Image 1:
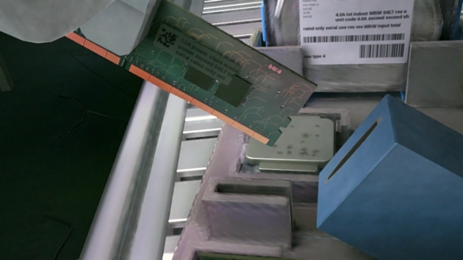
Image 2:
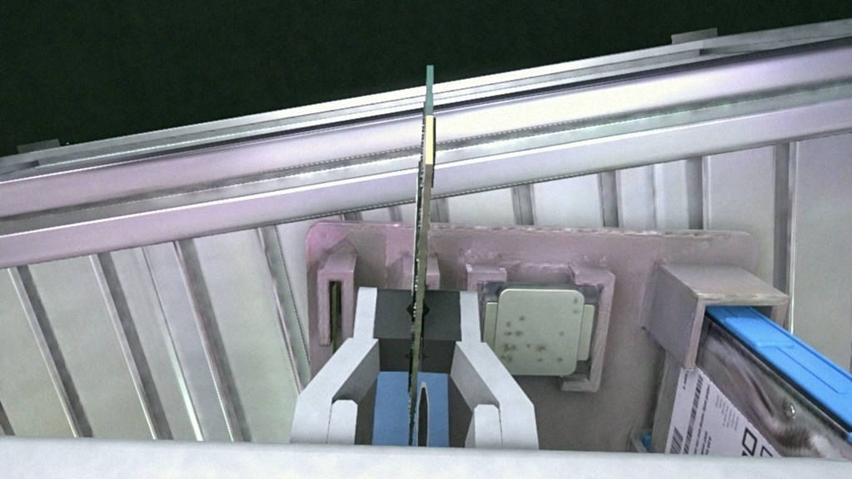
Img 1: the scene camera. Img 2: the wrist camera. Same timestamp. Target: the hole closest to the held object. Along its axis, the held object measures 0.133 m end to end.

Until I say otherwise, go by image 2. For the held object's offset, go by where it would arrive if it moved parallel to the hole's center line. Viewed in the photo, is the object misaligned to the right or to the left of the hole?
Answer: Left

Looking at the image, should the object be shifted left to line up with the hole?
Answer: No

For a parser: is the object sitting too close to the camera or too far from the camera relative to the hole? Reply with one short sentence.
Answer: It is too close to the camera.
